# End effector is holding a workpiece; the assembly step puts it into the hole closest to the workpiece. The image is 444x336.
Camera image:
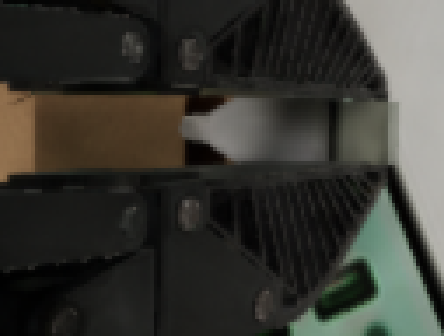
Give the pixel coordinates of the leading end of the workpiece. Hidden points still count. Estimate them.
(187, 127)

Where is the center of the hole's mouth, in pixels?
(205, 136)

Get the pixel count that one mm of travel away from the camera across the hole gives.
3.4

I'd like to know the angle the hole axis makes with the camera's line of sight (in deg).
50°

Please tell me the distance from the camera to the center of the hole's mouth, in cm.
22.6 cm

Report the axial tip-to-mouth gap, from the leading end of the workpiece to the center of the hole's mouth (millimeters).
3.6 mm

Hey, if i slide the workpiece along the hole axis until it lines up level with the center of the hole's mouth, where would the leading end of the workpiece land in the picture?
(172, 127)

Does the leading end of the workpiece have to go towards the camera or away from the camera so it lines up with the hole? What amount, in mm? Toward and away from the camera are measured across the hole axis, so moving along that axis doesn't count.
away, 9.4 mm

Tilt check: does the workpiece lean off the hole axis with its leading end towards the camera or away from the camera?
towards

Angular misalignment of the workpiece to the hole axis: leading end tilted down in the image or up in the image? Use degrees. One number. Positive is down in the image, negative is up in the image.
-1

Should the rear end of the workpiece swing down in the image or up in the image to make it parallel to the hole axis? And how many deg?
up, 1°

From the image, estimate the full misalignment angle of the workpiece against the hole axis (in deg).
6°
